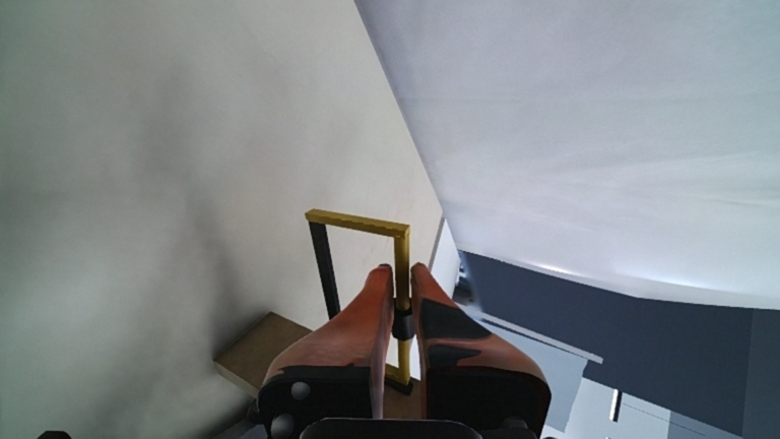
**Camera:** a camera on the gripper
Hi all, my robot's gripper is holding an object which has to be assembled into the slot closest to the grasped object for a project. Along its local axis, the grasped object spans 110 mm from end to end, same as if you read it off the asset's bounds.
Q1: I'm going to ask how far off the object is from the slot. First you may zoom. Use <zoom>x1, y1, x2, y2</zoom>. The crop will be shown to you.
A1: <zoom>210, 100, 530, 420</zoom>
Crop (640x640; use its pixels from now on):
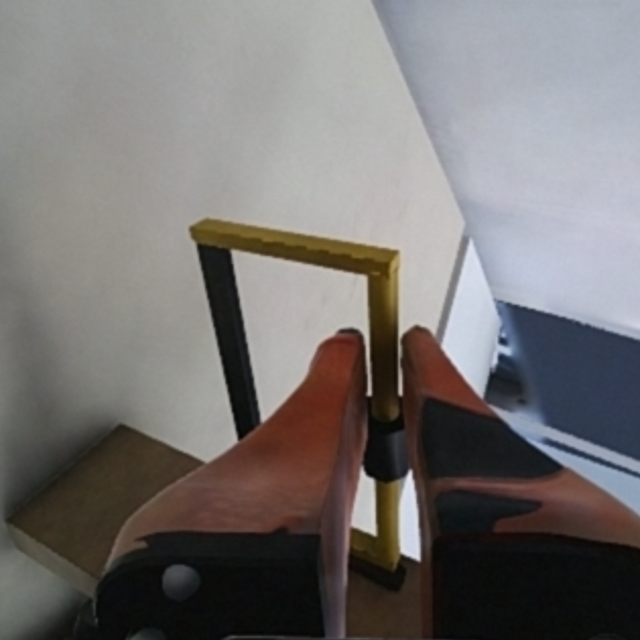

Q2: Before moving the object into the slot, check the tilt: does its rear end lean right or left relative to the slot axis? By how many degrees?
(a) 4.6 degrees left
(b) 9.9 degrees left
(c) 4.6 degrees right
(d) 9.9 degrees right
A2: a

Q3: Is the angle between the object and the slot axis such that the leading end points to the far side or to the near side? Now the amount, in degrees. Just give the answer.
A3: Far side, 1.1 degrees

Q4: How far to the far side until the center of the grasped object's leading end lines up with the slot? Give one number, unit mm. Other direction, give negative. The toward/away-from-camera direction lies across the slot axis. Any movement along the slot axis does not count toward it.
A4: -2.3

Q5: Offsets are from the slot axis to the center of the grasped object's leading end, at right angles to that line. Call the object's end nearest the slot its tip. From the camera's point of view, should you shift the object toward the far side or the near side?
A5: The near side

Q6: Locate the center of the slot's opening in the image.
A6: [323, 541]

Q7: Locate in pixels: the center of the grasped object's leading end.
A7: [320, 530]

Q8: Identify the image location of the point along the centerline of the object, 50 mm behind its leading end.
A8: [307, 422]

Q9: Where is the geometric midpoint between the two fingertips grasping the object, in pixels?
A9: [382, 359]

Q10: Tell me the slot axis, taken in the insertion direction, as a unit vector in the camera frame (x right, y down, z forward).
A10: [-0.04, 0.90, 0.42]

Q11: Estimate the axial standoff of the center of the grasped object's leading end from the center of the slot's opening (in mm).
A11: 2.5 mm

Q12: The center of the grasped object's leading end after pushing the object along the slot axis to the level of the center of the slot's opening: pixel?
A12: [320, 535]

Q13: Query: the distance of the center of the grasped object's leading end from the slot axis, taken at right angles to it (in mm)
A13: 2.5 mm
